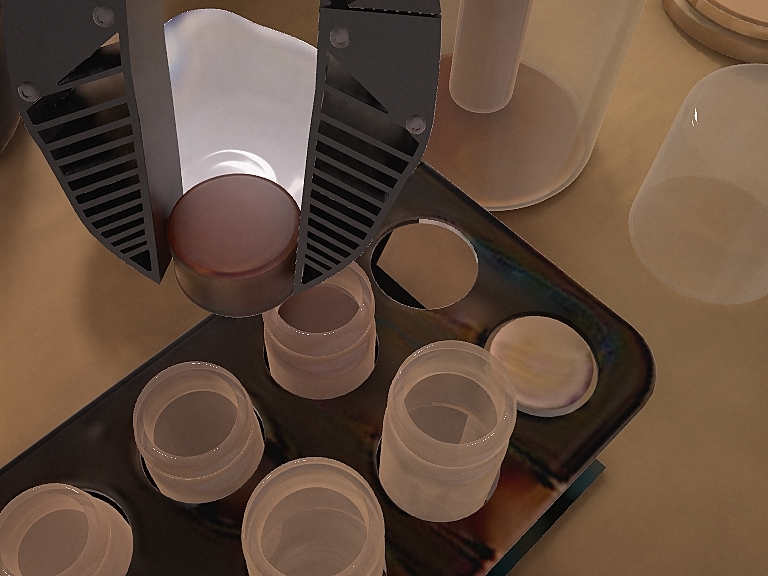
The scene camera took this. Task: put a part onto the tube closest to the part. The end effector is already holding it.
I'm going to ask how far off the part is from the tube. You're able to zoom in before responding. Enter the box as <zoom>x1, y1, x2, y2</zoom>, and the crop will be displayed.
<zoom>0, 150, 420, 570</zoom>
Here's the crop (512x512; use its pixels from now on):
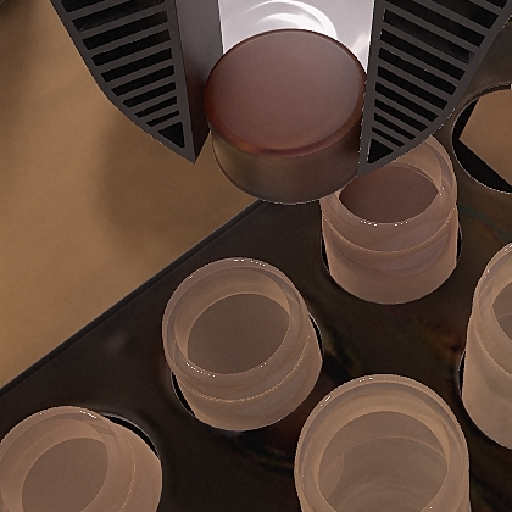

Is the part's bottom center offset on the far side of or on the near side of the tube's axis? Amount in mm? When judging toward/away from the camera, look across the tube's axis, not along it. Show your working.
Bottom at (294, 136), tube at (387, 173)
Gap along the axis ≈ 6.0 mm
Pushed straight on, it lands at (297, 153)
Its miss has a component of 31.8 px to the far side
Scale that way ≈ 4.28 px/mm
Offset = 31.8 / 4.28 = 7.4 mm
Final answer: far side, 7.4 mm

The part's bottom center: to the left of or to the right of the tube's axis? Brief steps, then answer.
Bottom at (294, 136), tube at (387, 173)
Gap along the axis ≈ 6.0 mm
Pushed straight on, it lands at (297, 153)
Its miss has a component of 86.1 px left
Scale that way ≈ 5.12 px/mm
Offset = 86.1 / 5.12 = 16.8 mm
Final answer: left

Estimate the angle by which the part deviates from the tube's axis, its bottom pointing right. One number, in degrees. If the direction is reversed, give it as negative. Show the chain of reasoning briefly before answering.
Bottom at (294, 136)
10 mm back along its center line: (289, 105)
If it were straight, that would be at (288, 105)
The difference has a component of 1.0 px right
At about 5.5 px/mm, that's 1.0 / 5.5 = 0.2 mm
Its upper end leans asin(0.2 / 10) = 1° that way, so its bottom points left
Final answer: -1

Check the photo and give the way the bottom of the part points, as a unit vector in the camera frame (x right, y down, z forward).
[-0.05, 0.54, 0.84]

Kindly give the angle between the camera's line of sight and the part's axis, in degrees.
35°

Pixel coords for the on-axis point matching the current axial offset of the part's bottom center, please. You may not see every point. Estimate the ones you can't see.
(386, 156)
